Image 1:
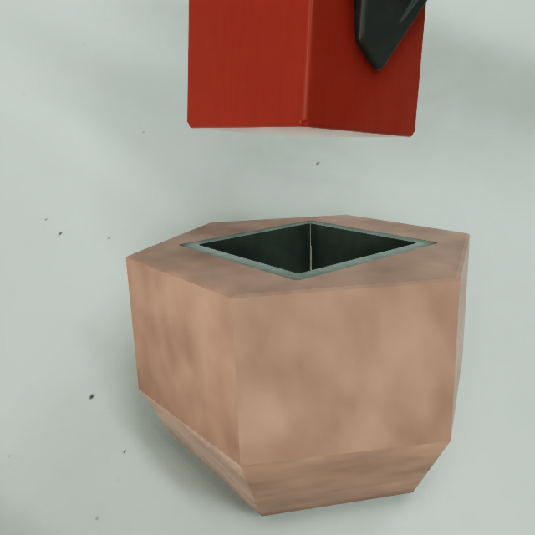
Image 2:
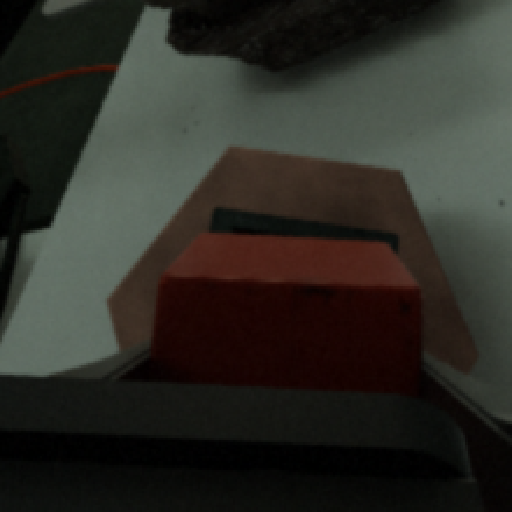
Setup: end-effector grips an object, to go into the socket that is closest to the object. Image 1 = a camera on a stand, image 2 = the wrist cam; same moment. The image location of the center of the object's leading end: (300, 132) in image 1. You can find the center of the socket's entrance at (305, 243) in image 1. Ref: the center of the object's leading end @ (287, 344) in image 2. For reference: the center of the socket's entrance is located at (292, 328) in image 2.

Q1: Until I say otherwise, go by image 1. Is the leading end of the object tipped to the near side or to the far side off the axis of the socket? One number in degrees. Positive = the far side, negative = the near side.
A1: -4

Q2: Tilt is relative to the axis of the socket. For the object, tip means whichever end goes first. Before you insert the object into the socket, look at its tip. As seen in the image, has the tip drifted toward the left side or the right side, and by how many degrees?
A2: The left side, 4 degrees

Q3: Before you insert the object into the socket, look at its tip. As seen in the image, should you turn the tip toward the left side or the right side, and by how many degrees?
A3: The right side, 4 degrees

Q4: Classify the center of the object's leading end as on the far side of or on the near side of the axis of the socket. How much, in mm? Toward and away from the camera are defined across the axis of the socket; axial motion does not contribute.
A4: near side, 2 mm

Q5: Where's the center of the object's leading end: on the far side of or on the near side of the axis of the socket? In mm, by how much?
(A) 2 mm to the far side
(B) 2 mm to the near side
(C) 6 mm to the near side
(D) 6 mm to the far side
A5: B

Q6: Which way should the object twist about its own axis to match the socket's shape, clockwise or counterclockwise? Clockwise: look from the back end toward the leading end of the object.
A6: clockwise

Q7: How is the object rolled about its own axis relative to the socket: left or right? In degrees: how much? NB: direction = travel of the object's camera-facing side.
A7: right, 5°
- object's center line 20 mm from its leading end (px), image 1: (303, 64)
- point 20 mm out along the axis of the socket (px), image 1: (304, 182)
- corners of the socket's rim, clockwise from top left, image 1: (197, 244), (309, 223), (417, 242), (298, 273)
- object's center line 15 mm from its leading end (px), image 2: (286, 366)
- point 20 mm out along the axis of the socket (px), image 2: (291, 342)
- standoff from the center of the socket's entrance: 35 mm
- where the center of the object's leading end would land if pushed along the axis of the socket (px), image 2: (289, 319)
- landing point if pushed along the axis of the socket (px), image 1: (302, 245)
